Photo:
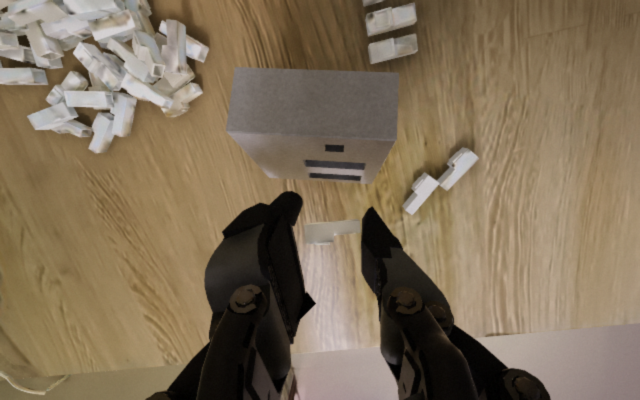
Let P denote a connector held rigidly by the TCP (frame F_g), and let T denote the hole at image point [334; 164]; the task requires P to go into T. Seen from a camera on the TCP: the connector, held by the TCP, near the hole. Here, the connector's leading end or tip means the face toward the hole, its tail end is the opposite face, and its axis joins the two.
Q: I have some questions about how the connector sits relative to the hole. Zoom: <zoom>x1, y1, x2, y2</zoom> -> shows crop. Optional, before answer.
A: <zoom>260, 140, 400, 280</zoom>
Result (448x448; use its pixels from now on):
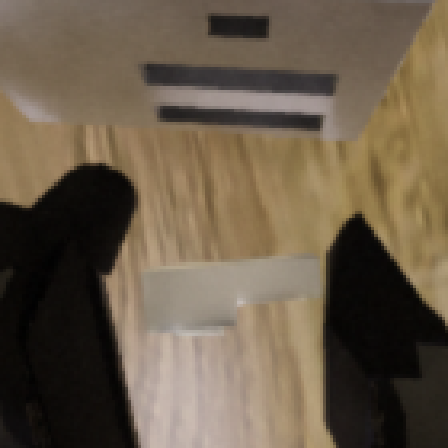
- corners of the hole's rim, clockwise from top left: [136, 62], [340, 74], [333, 96], [144, 84]
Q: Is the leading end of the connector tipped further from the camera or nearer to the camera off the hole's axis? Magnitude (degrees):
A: nearer, 9°
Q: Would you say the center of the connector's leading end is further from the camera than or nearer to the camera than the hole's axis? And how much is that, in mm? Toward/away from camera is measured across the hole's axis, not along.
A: further, 15.3 mm
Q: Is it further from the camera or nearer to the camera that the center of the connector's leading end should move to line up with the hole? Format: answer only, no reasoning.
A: nearer
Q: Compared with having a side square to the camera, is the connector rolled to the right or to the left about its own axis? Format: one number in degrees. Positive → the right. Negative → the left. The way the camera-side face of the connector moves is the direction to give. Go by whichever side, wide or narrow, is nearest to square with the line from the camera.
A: 0
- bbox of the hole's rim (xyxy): [136, 62, 340, 96]
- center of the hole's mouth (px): [238, 79]
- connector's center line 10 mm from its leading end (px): [235, 328]
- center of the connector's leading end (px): [229, 261]
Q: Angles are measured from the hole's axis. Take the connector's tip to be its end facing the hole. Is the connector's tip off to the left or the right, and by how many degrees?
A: The left, 9°
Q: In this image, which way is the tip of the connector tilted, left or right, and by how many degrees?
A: Left, 9 degrees
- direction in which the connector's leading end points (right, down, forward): [-0.09, -1.00, 0.02]
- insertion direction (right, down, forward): [0.08, -0.98, 0.17]
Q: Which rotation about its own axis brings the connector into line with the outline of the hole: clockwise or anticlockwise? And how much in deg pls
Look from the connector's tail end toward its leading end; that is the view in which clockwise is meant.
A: anticlockwise, 1°
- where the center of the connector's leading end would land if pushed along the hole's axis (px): [240, 110]
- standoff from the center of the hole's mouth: 23.3 mm
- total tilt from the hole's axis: 13°
